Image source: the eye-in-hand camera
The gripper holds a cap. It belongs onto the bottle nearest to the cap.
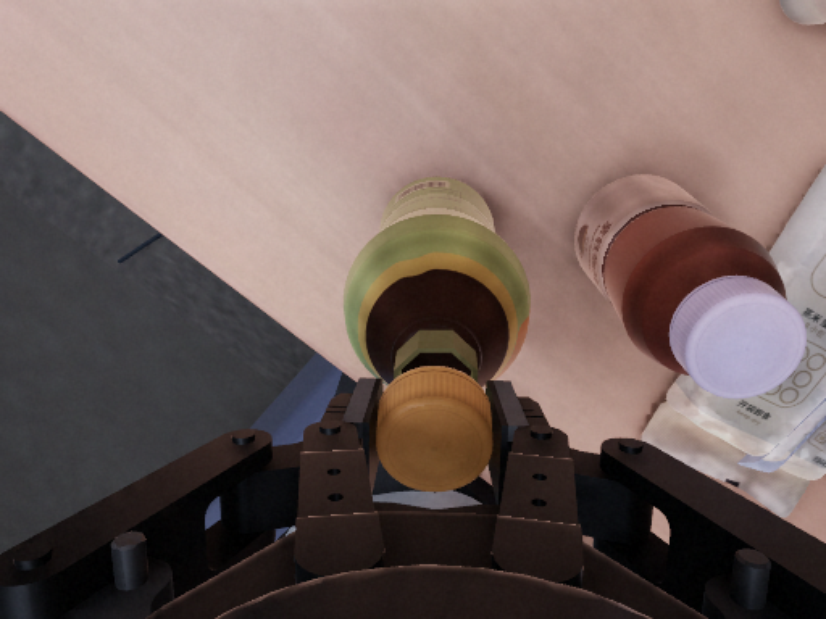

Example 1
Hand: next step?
Tilt the cap's tail end 3.2° nearer to the camera, pivoting on its leading end. Shift the cap 3 mm nearer to the camera. Then slide it straight on.
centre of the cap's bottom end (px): (434, 412)
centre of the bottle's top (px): (436, 386)
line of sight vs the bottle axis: 29.1°
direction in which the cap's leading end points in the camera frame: [0.04, -0.43, 0.90]
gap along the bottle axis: 10 mm
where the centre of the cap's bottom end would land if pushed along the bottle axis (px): (434, 395)
